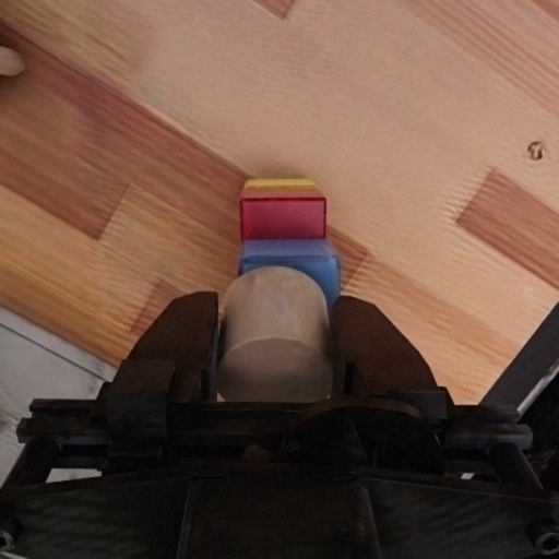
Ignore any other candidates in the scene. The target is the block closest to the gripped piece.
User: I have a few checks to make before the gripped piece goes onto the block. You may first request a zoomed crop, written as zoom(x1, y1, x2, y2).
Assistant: zoom(170, 210, 390, 430)
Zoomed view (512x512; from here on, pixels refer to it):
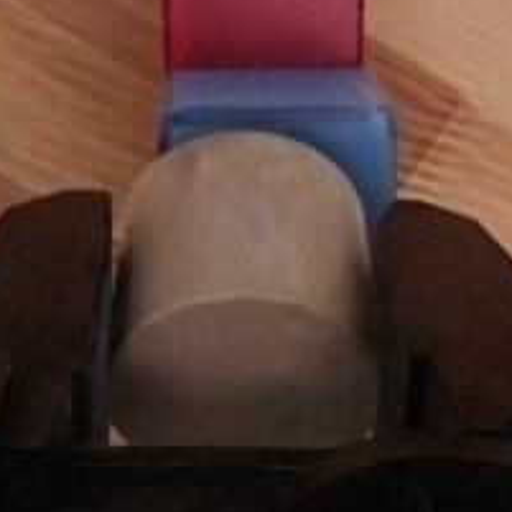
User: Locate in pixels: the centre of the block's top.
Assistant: (278, 223)
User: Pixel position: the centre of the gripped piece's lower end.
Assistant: (243, 226)
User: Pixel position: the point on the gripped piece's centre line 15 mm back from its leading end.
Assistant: (243, 309)
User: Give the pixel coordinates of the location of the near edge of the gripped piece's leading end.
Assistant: (227, 128)
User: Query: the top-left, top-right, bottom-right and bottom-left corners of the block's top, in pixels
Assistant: (156, 112), (399, 109), (394, 328), (161, 332)
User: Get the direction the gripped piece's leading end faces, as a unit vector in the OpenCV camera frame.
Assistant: [-0.01, -0.59, 0.81]
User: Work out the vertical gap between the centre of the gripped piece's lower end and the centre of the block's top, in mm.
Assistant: 6.1
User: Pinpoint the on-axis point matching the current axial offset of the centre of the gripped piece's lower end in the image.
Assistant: (280, 238)
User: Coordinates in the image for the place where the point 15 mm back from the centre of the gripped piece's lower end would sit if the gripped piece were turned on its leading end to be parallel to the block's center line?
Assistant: (246, 267)
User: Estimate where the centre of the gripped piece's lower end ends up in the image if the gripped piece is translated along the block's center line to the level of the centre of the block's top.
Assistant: (242, 211)
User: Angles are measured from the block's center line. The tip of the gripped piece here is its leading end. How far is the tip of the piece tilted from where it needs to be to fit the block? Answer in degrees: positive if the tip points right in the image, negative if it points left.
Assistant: +4°
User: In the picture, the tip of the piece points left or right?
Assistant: right
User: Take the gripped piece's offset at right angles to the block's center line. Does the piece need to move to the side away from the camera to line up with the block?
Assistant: Yes
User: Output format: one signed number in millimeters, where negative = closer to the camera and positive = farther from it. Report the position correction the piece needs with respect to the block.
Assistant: 2.0
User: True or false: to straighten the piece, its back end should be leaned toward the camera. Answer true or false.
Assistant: true
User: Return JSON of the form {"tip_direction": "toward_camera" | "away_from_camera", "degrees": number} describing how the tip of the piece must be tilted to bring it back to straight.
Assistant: {"tip_direction": "away_from_camera", "degrees": 21}
